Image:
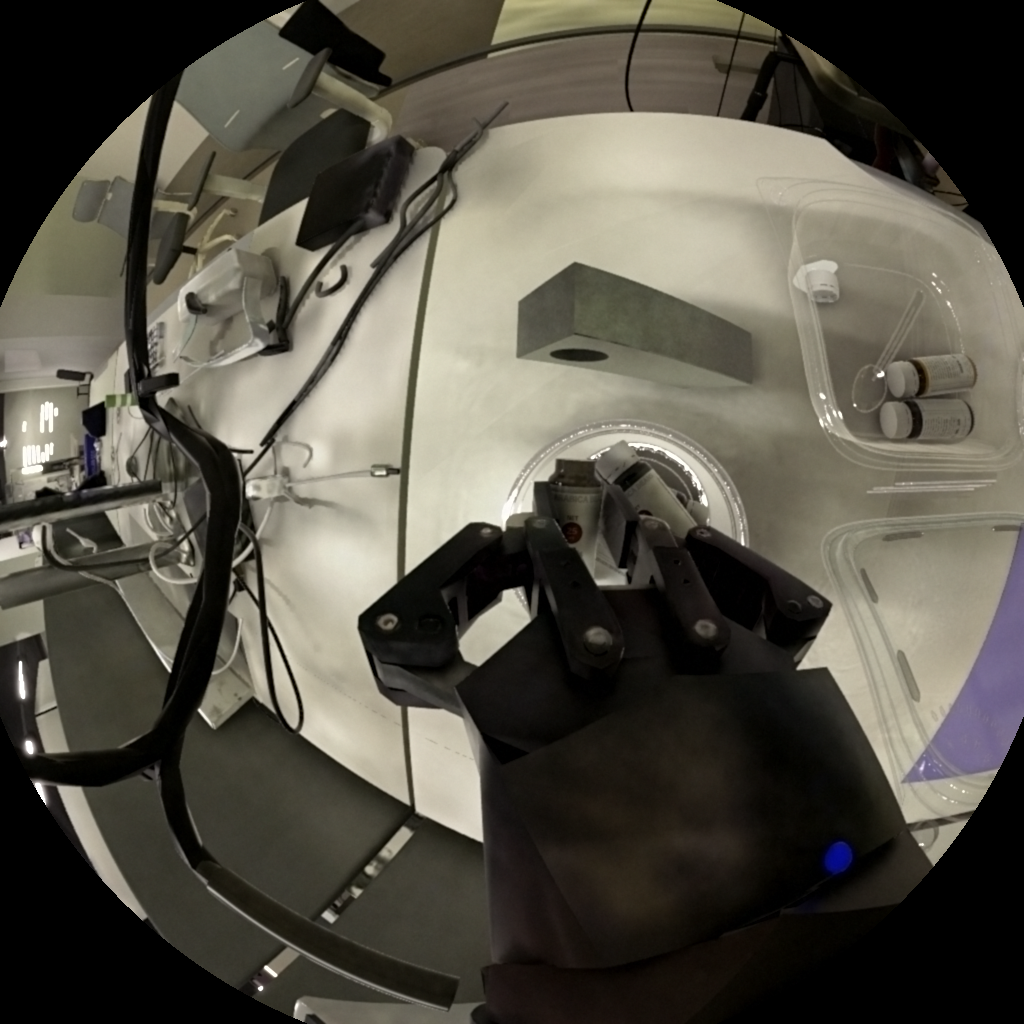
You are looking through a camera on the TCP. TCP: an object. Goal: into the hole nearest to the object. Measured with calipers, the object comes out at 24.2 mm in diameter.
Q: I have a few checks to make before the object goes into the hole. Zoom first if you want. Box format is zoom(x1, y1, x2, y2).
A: zoom(430, 270, 730, 570)
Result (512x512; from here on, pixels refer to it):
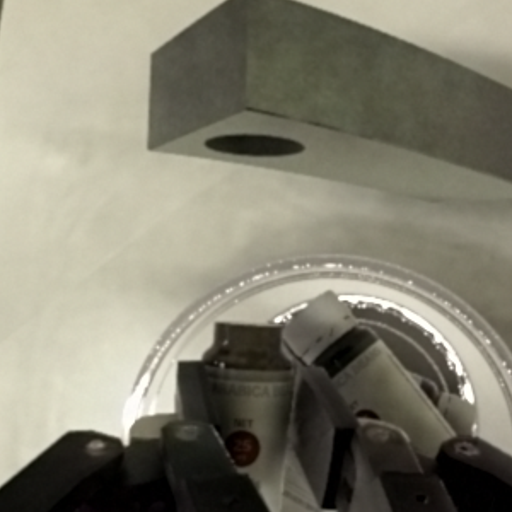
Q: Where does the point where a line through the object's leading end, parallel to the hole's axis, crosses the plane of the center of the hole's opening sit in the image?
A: (255, 152)
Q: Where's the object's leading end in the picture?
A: (249, 323)
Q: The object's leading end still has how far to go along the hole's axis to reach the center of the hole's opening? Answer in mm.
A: 44.8 mm
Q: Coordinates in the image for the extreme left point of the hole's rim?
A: (203, 144)
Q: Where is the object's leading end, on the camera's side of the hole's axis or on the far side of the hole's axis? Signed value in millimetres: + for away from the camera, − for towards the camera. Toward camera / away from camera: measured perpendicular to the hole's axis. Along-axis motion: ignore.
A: 7.1
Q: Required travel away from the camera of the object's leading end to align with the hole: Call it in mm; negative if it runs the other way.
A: -7.1
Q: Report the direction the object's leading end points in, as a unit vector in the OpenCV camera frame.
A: [0.04, -0.98, -0.19]
